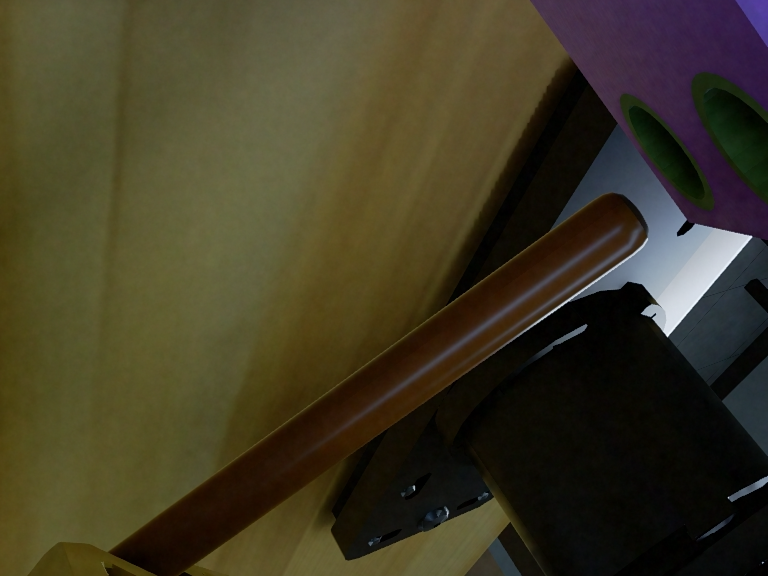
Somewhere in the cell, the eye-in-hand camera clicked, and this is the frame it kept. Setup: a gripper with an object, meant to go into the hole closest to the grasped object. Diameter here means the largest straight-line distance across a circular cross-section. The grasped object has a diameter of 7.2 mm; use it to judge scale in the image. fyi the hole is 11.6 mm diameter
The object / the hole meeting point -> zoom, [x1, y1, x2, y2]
[438, 40, 768, 370]
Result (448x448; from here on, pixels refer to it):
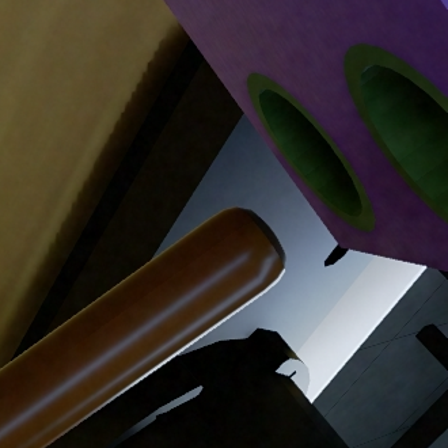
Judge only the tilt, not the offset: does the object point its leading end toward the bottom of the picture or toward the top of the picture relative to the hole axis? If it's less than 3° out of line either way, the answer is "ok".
ok
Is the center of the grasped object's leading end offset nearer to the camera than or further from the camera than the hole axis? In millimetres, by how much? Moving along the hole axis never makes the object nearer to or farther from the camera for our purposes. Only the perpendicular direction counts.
5.7 mm further
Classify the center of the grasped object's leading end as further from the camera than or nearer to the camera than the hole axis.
further
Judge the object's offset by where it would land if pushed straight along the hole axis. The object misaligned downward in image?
Yes
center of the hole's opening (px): (309, 153)
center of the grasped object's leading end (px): (270, 231)
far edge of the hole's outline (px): (295, 165)
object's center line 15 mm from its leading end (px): (113, 343)
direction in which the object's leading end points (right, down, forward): [0.80, -0.59, -0.11]
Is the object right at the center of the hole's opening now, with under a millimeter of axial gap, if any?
no
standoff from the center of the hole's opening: 4.6 mm
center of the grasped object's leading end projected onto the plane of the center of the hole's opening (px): (319, 195)
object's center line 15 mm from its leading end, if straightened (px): (115, 346)
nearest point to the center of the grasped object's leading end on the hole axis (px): (257, 191)
